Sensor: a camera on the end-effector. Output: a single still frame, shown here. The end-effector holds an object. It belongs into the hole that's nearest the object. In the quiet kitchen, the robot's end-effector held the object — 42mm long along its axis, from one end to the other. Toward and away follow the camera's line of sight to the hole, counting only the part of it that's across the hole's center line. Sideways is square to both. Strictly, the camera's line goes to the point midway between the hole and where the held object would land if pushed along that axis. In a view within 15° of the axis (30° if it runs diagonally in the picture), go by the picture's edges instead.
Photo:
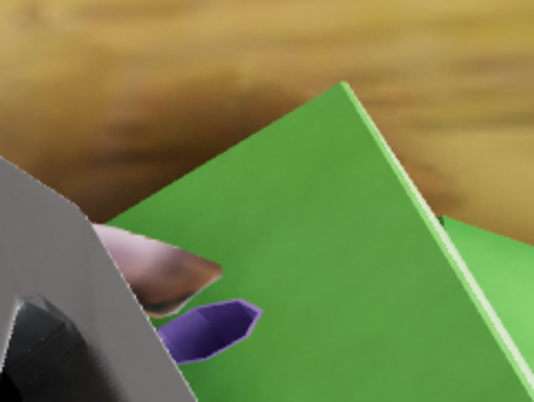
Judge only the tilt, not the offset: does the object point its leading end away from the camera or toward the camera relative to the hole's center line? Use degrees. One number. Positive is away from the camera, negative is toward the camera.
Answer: 7
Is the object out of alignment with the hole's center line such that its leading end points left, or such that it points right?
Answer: right
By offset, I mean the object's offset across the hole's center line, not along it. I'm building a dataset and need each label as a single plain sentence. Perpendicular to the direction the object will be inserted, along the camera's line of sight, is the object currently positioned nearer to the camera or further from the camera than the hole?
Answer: It is positioned further from the camera.
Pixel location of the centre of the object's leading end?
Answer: (197, 296)
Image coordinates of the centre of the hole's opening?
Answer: (201, 332)
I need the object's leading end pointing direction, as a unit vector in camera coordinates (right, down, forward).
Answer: [0.74, 0.27, 0.62]
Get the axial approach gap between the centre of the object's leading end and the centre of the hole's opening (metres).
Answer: 0.0026 m
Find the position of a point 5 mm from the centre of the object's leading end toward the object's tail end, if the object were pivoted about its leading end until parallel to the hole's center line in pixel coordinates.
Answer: (166, 260)
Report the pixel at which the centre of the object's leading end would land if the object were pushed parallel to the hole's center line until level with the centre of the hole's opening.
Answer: (212, 314)
